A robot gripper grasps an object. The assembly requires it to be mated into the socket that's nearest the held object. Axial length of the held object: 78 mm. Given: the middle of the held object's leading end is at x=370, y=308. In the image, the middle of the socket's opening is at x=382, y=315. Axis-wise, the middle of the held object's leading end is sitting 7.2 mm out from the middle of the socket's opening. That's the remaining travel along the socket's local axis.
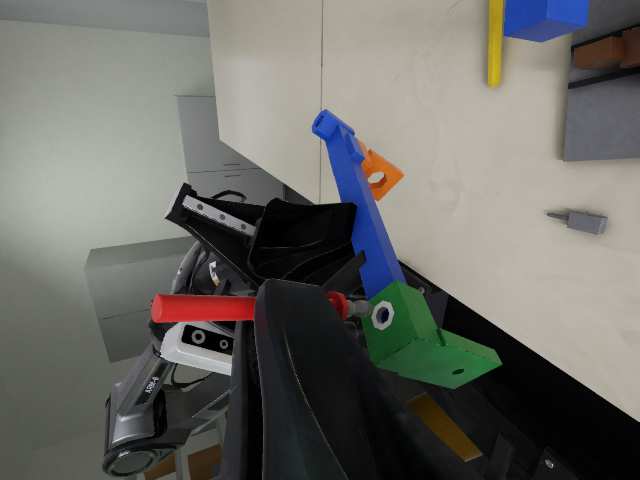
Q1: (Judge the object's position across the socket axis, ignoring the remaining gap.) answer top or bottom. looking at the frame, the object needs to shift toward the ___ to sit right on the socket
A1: bottom
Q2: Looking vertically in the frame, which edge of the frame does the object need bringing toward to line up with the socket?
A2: The bottom edge
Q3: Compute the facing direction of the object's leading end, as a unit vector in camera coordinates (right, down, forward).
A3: [0.72, 0.14, 0.68]
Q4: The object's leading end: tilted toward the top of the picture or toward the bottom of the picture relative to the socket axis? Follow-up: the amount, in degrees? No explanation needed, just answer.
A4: 13 deg up
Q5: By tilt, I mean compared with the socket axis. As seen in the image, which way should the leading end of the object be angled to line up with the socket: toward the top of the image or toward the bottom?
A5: bottom
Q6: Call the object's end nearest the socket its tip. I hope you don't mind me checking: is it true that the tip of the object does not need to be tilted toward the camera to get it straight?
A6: No
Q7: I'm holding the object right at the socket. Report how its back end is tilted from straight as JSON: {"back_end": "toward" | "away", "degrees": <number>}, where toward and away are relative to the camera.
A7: {"back_end": "toward", "degrees": 11}
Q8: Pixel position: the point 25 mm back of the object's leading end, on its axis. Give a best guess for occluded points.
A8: x=323, y=308
